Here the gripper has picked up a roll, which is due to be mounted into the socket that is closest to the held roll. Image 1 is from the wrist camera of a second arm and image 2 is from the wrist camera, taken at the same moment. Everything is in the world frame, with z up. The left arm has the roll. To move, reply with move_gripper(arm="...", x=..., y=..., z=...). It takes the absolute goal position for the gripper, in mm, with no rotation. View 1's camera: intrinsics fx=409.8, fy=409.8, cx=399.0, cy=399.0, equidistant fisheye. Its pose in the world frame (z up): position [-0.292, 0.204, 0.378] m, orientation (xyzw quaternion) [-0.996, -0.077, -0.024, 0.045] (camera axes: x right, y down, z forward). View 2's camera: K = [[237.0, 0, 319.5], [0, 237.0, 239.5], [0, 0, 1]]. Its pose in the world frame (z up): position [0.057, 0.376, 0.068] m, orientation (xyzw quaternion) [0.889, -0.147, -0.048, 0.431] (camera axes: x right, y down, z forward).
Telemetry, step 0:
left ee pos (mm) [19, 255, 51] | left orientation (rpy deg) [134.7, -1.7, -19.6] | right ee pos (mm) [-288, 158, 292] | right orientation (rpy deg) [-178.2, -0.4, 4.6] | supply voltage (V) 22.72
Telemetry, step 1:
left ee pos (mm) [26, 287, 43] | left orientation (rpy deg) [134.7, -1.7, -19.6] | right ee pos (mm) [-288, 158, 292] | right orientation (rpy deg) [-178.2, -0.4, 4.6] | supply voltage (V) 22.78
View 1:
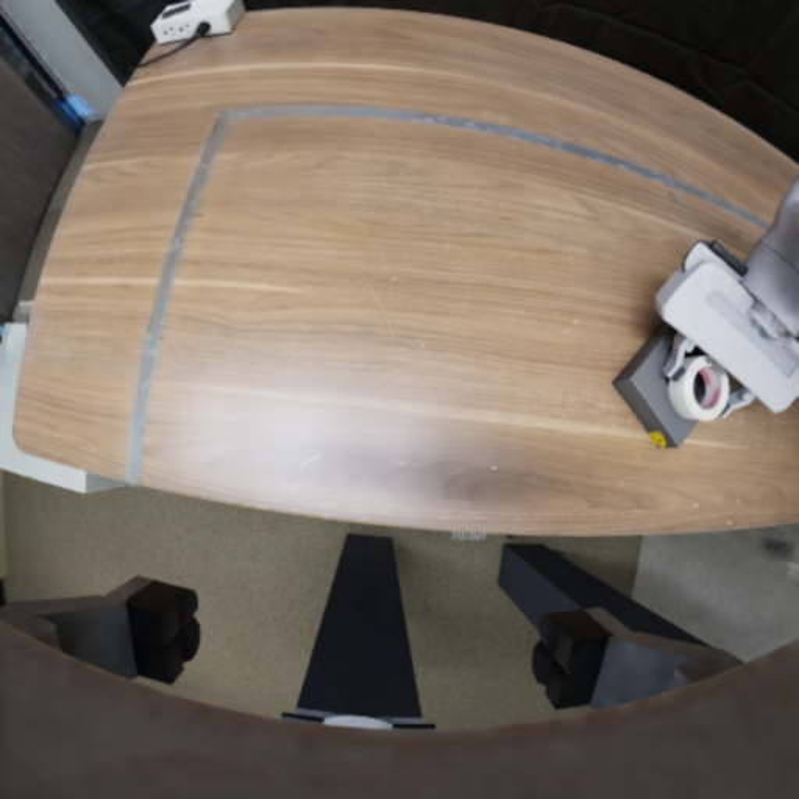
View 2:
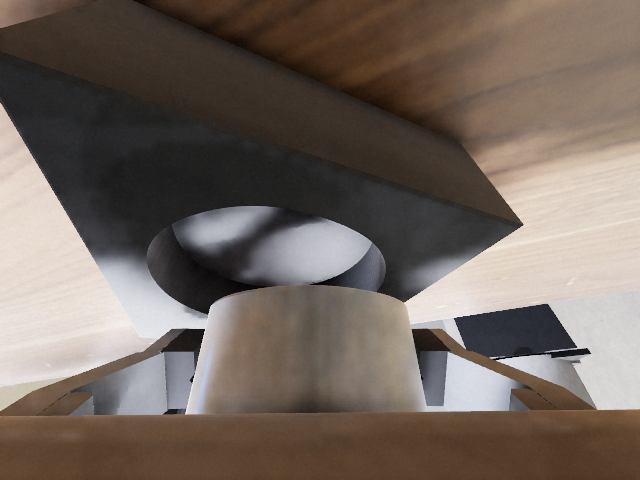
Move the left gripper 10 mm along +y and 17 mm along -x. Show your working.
Now at [26, 287, 43]
Move by [-17, 10, 0]
x: 26 - 17 = 9
y: 287 + 10 = 297
z: 43 + 0 = 43
So: move_gripper(arm="left", x=9, y=297, z=43)
